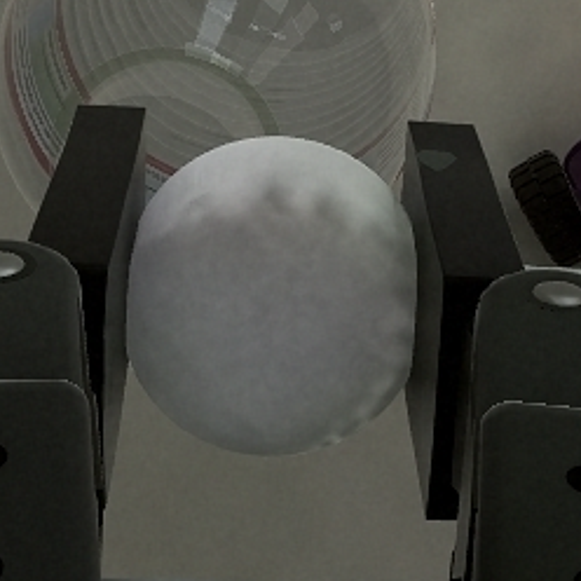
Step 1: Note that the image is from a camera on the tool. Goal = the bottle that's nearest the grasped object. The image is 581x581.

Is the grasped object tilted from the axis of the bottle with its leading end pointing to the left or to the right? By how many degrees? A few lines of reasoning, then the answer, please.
Leading end at [274, 274]
10 mm back along its center line: [274, 318]
If it were straight, that would be at [265, 317]
The difference has a component of 8.5 px to the right
At about 11.01 px/mm, that's 8.5 / 11.01 = 0.8 mm
Its rear end leans asin(0.8 / 10) = 5° that way, so its leading end points to the left
So: left, 5°

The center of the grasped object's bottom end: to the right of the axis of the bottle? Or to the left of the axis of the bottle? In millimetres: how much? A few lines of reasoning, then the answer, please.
Leading end at [274, 274], bottle at [152, 191]
Gap along the axis ≈ 21.7 mm
Pushed straight on, it lands at [291, 197]
Its miss has a component of 132.8 px to the right
Scale that way ≈ 9.03 px/mm
Offset = 132.8 / 9.03 = 14.7 mm
So: right, 14.7 mm

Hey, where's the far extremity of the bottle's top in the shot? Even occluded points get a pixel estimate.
[123, 281]

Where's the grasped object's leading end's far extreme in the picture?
[230, 402]

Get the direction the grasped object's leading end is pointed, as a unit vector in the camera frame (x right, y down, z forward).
[-0.06, -0.22, 0.97]
